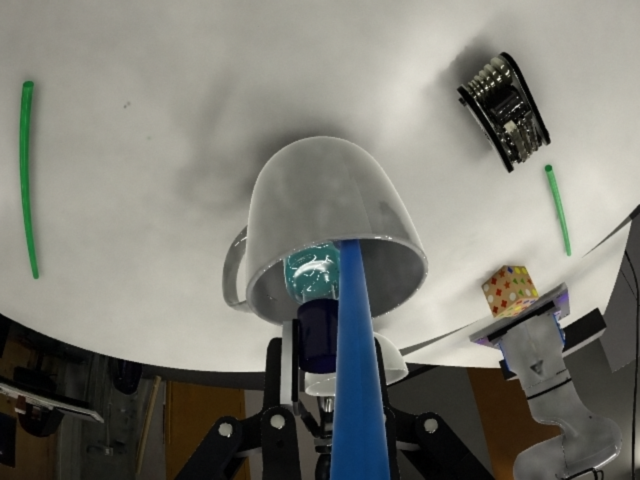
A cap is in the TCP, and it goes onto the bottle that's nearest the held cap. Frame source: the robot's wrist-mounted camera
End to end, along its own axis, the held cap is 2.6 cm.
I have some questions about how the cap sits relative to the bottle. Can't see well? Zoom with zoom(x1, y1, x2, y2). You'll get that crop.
zoom(250, 250, 400, 400)
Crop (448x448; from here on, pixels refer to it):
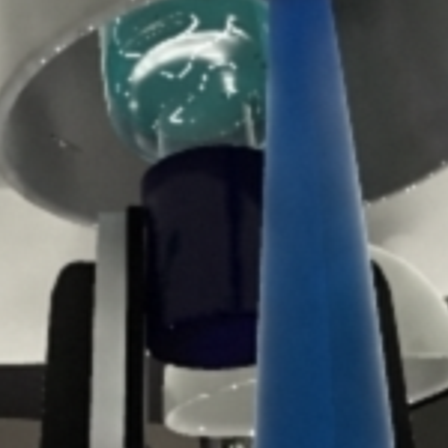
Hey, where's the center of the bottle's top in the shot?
(202, 117)
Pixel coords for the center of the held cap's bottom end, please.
(213, 182)
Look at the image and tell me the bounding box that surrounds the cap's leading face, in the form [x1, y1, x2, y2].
[139, 142, 286, 217]
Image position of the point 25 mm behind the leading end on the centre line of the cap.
(228, 336)
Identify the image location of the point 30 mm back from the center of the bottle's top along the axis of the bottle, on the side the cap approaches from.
(228, 294)
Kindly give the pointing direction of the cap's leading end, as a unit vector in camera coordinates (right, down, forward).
[-0.08, -0.73, 0.68]
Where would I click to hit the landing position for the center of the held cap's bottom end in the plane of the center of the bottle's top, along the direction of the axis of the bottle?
(202, 111)
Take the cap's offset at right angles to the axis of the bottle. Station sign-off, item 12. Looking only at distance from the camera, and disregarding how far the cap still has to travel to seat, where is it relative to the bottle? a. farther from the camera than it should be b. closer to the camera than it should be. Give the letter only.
b
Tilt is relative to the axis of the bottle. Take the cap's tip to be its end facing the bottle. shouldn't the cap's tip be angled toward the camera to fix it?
yes
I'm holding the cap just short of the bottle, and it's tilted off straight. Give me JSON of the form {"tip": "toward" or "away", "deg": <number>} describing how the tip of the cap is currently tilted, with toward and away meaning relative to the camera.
{"tip": "away", "deg": 5}
